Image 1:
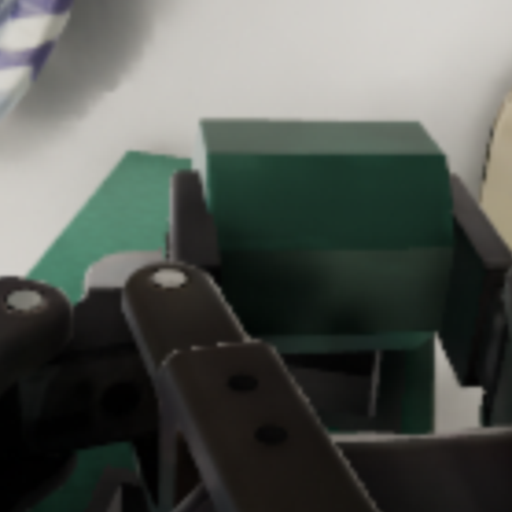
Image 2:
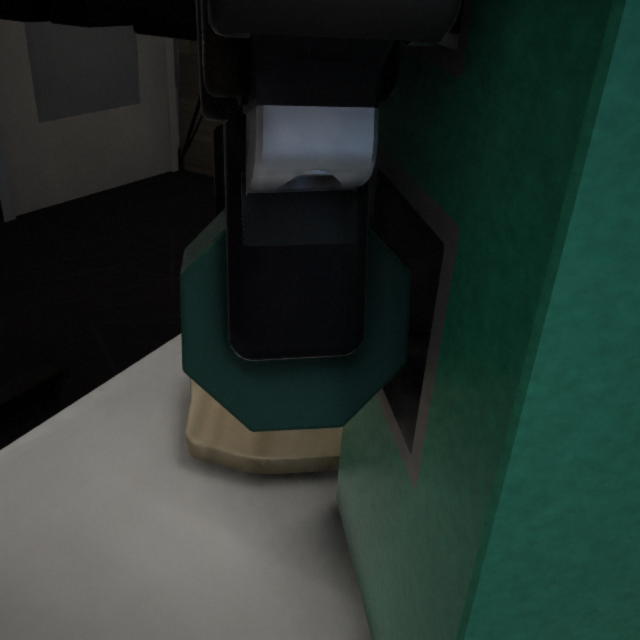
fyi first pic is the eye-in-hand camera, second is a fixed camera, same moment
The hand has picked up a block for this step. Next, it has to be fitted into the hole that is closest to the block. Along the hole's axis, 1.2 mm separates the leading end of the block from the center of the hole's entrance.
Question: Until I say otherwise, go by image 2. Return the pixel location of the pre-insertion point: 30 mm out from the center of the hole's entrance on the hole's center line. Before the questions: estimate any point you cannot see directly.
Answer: (234, 304)

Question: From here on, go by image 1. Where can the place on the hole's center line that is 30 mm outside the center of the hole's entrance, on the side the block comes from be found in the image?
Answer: (281, 187)

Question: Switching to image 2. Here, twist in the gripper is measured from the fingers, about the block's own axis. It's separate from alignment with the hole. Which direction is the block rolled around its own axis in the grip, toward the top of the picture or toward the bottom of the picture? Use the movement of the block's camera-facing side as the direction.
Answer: Up

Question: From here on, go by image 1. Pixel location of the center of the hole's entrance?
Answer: (267, 336)

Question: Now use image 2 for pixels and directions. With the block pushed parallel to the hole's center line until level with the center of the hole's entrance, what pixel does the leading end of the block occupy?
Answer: (384, 298)

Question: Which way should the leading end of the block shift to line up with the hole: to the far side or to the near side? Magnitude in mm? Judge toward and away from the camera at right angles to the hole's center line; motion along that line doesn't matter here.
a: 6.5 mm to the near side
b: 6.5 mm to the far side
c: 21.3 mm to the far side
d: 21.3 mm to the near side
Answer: a

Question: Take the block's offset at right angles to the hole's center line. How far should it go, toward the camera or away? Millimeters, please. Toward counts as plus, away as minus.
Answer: +6.5 mm

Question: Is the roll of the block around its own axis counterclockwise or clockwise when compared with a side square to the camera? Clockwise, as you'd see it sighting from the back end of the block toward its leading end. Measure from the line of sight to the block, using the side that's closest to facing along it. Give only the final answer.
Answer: Clockwise

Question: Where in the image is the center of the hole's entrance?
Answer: (393, 301)

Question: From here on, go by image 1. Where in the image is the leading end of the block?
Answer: (302, 329)

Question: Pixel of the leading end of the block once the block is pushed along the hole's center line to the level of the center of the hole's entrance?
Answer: (301, 334)

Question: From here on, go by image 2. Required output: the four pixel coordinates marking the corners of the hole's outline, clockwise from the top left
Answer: (378, 166), (444, 244), (411, 455), (360, 337)

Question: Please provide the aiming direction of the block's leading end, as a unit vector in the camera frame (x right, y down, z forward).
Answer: [0.98, -0.02, 0.18]

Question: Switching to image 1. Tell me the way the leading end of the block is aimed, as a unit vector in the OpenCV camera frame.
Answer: [-0.05, 0.95, 0.32]

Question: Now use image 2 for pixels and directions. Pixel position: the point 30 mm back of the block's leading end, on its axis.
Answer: (227, 301)

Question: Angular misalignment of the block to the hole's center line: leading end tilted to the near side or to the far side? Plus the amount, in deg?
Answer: Far side, 0.9°

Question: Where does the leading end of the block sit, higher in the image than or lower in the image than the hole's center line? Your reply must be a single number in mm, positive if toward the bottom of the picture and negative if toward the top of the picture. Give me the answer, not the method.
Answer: -0.5

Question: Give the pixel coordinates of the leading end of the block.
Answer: (378, 298)

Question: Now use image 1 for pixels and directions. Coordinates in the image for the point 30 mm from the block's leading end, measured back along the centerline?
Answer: (316, 180)

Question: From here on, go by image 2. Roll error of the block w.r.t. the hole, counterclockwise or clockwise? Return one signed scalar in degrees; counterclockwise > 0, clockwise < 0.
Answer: 16.7
